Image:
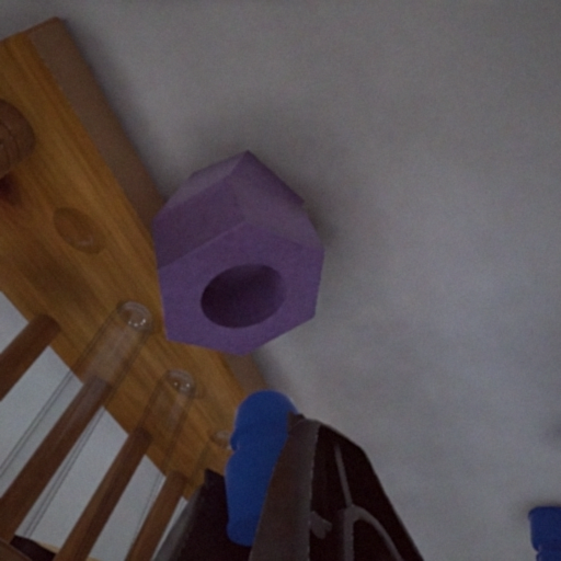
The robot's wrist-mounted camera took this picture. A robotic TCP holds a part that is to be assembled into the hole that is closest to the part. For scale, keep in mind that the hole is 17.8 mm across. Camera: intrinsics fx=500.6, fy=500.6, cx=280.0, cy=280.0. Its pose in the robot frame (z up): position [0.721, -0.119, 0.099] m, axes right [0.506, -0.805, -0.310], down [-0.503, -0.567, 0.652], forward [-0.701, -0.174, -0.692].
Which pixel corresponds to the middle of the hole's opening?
(244, 297)
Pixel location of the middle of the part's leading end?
(263, 400)
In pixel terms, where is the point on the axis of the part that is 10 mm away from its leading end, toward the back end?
(273, 457)
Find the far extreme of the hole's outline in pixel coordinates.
(252, 325)
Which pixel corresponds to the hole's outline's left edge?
(201, 310)
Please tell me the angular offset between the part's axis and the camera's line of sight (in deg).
59
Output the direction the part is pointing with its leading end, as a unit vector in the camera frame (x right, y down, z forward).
[-0.19, -0.70, 0.69]
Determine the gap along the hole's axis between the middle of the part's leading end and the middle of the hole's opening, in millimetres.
24.4
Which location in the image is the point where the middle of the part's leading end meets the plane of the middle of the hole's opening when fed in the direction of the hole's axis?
(234, 300)
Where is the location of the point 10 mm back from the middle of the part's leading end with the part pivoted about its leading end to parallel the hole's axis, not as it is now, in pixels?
(278, 454)
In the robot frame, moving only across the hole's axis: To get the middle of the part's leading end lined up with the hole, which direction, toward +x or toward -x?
+x
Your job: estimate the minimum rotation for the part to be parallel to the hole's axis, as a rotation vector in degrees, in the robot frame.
[3, 4, 1]
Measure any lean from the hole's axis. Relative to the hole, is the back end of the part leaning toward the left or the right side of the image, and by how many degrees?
Toward the left side, 5 degrees
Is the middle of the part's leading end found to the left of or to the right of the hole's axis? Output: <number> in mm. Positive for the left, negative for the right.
2.1
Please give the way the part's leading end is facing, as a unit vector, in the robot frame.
[-0.22, 0.43, -0.88]
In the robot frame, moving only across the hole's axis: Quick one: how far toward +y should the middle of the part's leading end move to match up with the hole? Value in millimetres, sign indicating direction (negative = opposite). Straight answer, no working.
-1.3
